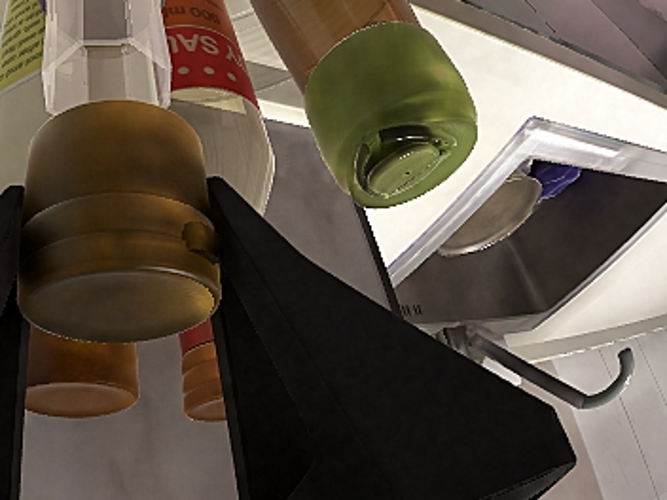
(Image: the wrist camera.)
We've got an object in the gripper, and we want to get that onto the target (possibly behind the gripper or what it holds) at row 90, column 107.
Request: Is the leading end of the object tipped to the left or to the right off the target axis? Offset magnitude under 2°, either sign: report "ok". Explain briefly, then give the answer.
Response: Leading end at (115, 156)
30 mm back along its center line: (118, 295)
If it were straight, that would be at (122, 290)
The difference has a component of 3.8 px to the left
At about 6.12 px/mm, that's 3.8 / 6.12 = 0.6 mm
Its back end leans asin(0.6 / 30) = 1° that way, so its leading end points to the right
Answer: ok
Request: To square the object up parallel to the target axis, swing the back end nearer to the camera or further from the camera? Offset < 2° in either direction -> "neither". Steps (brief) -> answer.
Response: If it were straight, the object would be seen about 48° from end-on
It's seen about 52° from end-on
Its back end leans 52 - 48 = 4° further from the camera, so its leading end points nearer to the camera
Answer: nearer
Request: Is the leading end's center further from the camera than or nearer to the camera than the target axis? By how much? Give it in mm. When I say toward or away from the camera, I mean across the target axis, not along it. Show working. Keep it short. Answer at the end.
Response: Leading end at (115, 156), target at (107, 90)
Gap along the axis ≈ 14.9 mm
Pushed straight on, it lands at (112, 104)
Its miss has a component of 14.8 px further from the camera
Scale that way ≈ 3.46 px/mm
Offset = 14.8 / 3.46 = 4.3 mm
Answer: further, 4.3 mm
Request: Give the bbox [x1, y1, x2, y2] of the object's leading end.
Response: [28, 96, 201, 203]
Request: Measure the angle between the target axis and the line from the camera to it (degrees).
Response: 42°
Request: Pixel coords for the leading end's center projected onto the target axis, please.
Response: (109, 141)
